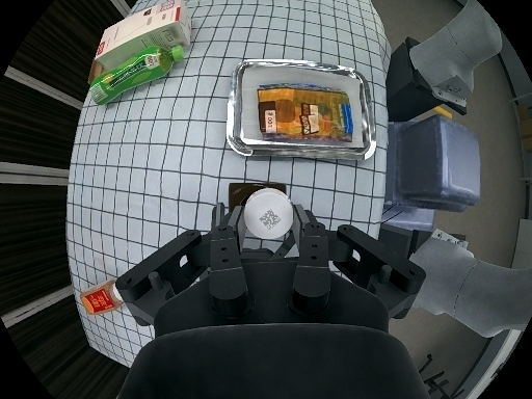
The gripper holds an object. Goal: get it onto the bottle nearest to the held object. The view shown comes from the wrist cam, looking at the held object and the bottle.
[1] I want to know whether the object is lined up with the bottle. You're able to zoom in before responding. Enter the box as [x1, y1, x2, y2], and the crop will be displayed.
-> [210, 130, 320, 240]
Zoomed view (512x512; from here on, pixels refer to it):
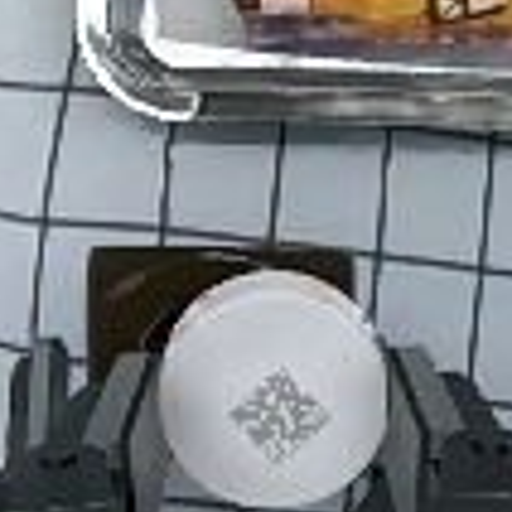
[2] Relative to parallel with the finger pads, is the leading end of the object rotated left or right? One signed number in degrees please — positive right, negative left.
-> 0
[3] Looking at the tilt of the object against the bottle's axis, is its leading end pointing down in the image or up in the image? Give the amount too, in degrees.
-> up, 13°
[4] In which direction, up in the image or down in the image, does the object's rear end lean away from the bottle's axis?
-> down
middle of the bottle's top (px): [214, 377]
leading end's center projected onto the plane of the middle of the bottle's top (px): [272, 376]
